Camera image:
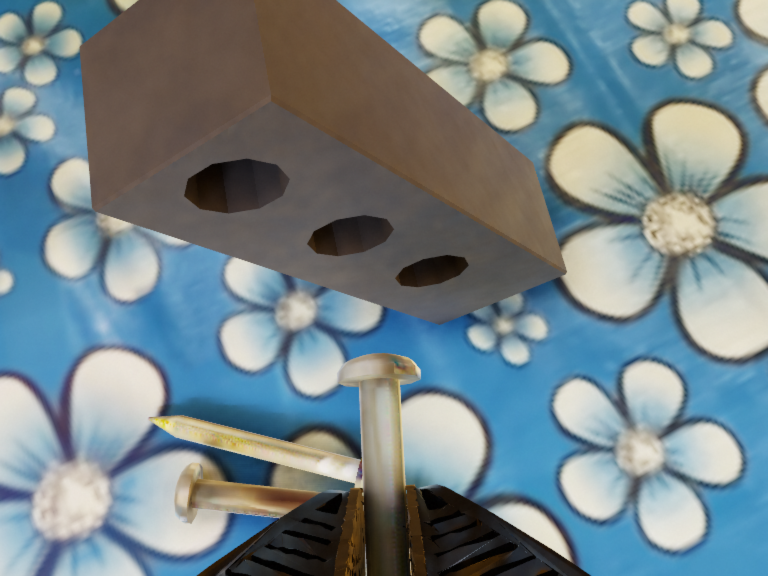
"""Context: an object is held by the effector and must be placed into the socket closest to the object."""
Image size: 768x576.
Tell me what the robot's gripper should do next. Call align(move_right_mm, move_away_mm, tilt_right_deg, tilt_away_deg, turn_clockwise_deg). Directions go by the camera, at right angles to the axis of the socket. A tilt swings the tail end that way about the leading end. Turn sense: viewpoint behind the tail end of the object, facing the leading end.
align(-0.3, 2.0, 9, -5, 0)
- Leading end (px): [378, 356]
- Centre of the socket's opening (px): [350, 236]
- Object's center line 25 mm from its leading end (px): [387, 544]
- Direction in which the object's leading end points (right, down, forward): [-0.05, -0.96, 0.28]
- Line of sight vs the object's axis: 79°
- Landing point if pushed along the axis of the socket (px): [351, 230]
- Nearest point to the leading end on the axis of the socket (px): [376, 361]
